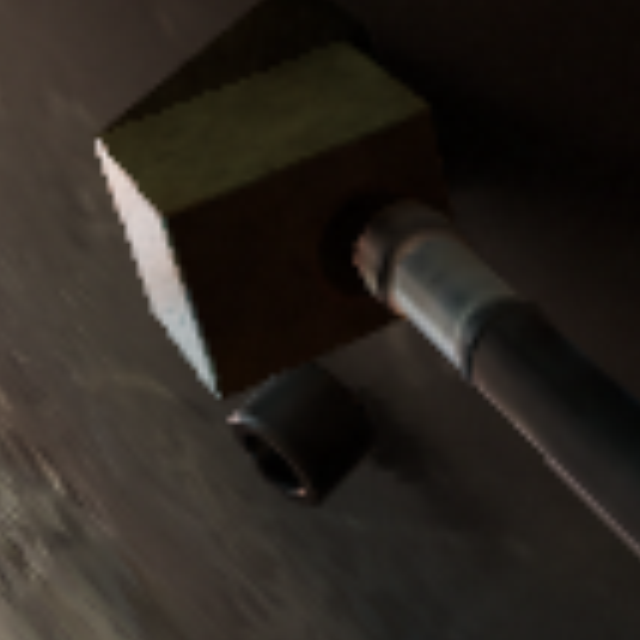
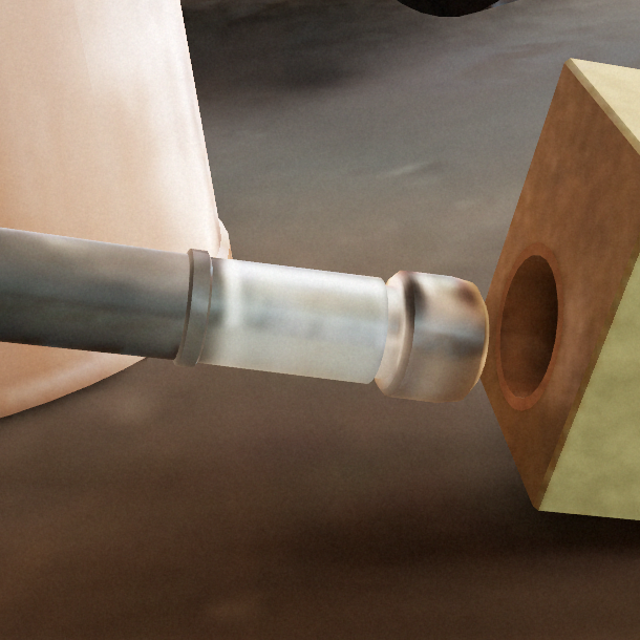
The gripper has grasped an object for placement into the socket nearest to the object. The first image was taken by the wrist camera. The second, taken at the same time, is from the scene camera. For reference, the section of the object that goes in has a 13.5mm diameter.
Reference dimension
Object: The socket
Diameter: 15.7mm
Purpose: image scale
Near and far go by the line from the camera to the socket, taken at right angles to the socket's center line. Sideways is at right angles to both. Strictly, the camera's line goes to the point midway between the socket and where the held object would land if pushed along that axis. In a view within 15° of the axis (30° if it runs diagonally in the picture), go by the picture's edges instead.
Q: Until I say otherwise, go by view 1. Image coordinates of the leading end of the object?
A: [397, 244]
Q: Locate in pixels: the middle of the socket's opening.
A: [371, 244]
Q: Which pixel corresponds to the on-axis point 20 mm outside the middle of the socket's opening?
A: [438, 308]
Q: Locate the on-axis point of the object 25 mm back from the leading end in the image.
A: [486, 328]
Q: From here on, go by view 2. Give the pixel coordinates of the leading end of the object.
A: [471, 342]
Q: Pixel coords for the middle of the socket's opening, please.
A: [527, 326]
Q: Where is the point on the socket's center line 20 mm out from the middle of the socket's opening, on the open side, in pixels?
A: [351, 304]
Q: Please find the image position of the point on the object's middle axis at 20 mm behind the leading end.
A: [290, 320]
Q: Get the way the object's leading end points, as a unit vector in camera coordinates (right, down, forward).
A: [0.98, 0.13, 0.18]
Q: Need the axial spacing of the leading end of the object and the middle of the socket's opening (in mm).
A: 7
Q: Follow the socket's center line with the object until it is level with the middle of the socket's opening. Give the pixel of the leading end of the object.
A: [530, 349]
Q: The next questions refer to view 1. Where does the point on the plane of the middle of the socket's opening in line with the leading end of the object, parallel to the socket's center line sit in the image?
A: [376, 223]
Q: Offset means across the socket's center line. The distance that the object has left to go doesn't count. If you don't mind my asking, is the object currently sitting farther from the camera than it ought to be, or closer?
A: closer
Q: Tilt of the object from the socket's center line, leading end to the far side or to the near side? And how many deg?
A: 0 deg
